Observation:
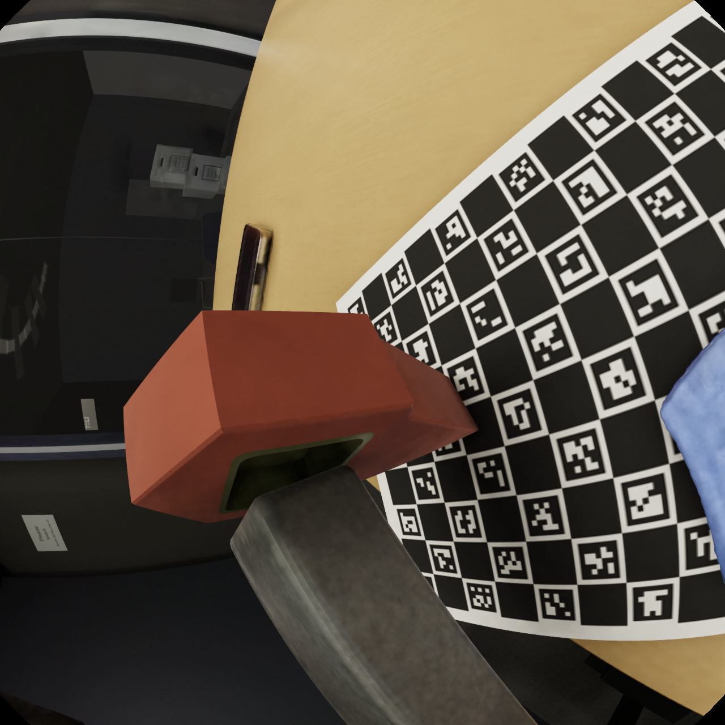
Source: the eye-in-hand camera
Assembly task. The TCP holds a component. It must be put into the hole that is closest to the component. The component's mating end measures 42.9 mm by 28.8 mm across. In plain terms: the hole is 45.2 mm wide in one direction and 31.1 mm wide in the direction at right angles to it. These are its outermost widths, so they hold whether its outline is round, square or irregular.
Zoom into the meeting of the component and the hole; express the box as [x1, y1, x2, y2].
[60, 285, 500, 725]
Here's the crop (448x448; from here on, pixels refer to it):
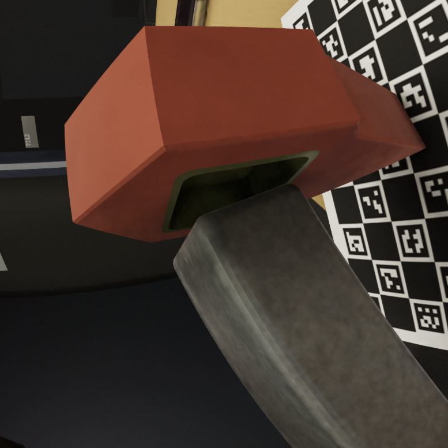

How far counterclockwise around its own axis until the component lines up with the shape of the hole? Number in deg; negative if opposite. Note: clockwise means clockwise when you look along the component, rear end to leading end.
3

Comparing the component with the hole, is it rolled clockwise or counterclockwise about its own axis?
clockwise

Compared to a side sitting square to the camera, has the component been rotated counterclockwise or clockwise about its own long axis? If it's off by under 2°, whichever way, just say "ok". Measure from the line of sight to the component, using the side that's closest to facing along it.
clockwise

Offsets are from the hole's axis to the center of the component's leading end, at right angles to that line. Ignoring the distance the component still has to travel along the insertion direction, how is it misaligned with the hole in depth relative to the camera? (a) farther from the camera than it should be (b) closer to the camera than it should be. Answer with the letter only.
a

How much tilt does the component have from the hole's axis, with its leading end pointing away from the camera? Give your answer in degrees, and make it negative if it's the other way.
-1

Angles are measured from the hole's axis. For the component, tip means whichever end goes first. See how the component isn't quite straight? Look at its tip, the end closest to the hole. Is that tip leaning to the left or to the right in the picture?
Left

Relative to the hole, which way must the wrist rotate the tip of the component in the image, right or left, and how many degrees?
Right, 9 degrees
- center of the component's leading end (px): [224, 224]
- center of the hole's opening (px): [229, 199]
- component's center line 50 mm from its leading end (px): [322, 379]
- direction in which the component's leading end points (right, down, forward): [-0.52, -0.75, 0.41]
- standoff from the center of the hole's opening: 5.3 mm
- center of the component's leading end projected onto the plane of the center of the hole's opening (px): [219, 206]
